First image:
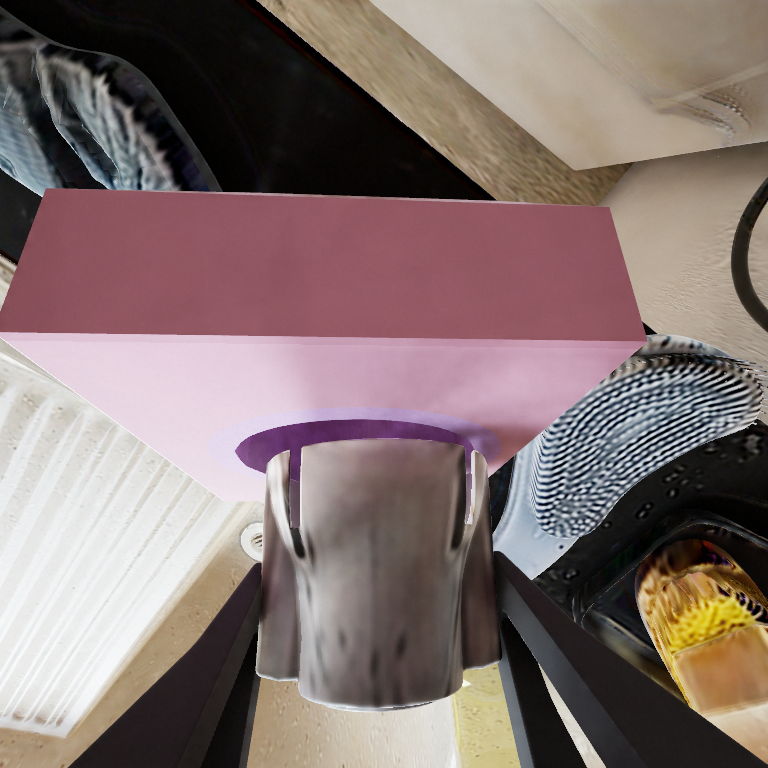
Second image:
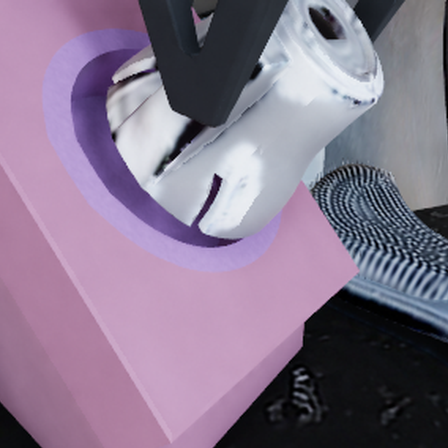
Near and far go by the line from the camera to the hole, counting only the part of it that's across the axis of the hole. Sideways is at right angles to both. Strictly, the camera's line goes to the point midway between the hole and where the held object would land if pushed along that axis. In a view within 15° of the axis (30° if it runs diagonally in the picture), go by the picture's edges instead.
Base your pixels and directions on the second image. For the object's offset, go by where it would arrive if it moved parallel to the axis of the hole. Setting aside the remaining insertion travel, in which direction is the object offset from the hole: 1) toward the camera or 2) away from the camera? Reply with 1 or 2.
2

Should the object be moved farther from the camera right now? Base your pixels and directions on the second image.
No

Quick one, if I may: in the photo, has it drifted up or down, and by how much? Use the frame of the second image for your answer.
Down, 4.4 mm

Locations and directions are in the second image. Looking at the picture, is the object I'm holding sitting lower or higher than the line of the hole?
lower
